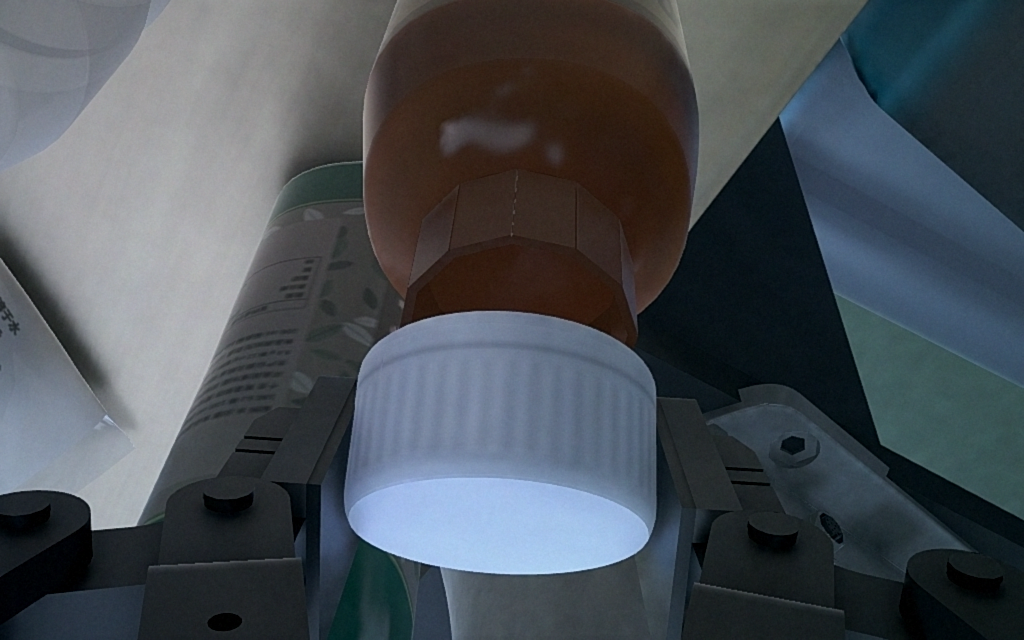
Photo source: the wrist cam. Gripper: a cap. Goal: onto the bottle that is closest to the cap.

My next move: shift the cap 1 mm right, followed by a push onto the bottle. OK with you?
Not yet. Swing the cap's tail end 24.3° towards the camera, pivoting on its leading end. Then make that move, and slide it straight on.
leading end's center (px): (507, 378)
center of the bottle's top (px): (516, 336)
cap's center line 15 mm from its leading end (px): (500, 486)
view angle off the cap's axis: 64.3°
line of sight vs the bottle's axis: 37.9°
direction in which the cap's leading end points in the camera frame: [0.05, -0.88, 0.48]
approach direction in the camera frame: [0.05, -0.60, 0.80]
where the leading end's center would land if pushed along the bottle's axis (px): (511, 334)
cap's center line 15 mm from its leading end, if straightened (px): (501, 458)
